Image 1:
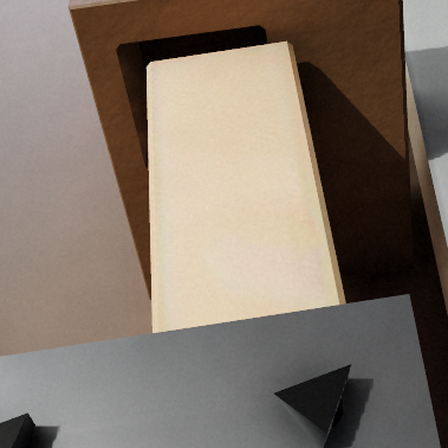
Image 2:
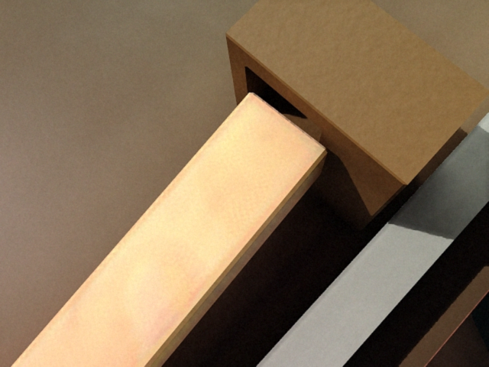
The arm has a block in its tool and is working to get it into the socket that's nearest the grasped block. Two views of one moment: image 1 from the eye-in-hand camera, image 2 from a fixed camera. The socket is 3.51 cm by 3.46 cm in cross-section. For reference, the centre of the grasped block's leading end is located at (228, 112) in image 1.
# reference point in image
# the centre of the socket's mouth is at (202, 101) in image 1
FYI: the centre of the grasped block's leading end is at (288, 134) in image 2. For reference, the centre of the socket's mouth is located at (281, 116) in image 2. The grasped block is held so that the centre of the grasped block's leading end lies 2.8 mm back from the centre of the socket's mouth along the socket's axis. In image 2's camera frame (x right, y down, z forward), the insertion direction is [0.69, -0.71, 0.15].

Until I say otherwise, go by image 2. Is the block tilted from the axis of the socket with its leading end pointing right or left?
Left
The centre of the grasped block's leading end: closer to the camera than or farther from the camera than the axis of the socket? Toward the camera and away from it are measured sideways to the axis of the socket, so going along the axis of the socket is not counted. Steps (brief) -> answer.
Image 2: leading end at (288, 134), socket at (281, 116)
Image 1: leading end at (228, 112), socket at (202, 101)
Let g be the gap along the axis, d the offset away from image 2's camera, and s the offset to the right in image 2
s ≈ 6.3 mm
In image 2 it looks 2.9 mm out along the axis: 0.96 g + 0.28 d = 2.9
In image 1 it looks 2.4 mm out along the axis: 0.52 g + 0.85 d + 0.03 s = 2.4
Solving: g = 2.8 mm, d = 0.9 mm
=> Farther
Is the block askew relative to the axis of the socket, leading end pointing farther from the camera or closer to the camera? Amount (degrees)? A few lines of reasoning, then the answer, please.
If it were straight, the block would be seen about 74° from end-on
It's seen about 76° from end-on
Its back end leans 76 - 74 = 2° farther from the camera, so its leading end points closer to the camera
=> 2 degrees closer
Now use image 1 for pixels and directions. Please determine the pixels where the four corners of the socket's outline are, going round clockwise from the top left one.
(114, 44), (264, 24), (282, 153), (146, 171)
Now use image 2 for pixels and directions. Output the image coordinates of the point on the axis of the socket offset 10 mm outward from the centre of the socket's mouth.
(262, 135)
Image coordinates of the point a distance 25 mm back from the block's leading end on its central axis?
(244, 186)
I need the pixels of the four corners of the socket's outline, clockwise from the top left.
(244, 64), (322, 130), (313, 161), (248, 105)
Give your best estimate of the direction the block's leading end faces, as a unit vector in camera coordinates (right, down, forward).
[0.64, -0.76, 0.12]
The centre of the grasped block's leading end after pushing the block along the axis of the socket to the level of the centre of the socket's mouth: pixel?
(293, 129)
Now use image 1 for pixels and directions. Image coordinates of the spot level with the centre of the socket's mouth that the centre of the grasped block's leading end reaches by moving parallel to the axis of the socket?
(228, 106)
